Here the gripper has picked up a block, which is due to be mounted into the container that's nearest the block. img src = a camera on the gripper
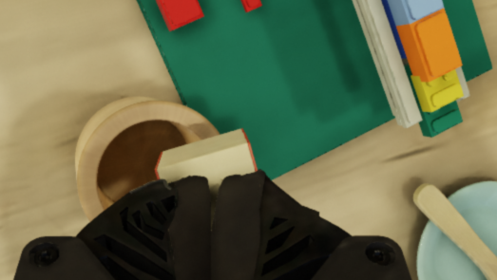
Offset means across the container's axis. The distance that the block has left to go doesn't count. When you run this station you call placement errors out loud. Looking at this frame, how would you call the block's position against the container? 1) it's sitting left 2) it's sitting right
2
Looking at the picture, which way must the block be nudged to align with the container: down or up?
Down
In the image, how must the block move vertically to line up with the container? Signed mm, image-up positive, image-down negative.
-1.9 mm
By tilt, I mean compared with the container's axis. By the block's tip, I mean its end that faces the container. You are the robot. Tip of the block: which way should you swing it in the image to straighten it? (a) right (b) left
b
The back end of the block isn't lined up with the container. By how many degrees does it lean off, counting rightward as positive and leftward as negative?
-13°
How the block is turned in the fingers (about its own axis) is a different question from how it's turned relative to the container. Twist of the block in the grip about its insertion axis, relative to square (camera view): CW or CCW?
CCW
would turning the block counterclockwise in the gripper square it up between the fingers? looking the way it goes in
no
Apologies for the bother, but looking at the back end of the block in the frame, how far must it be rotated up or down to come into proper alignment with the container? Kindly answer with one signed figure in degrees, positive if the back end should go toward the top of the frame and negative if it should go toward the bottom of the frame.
+4°
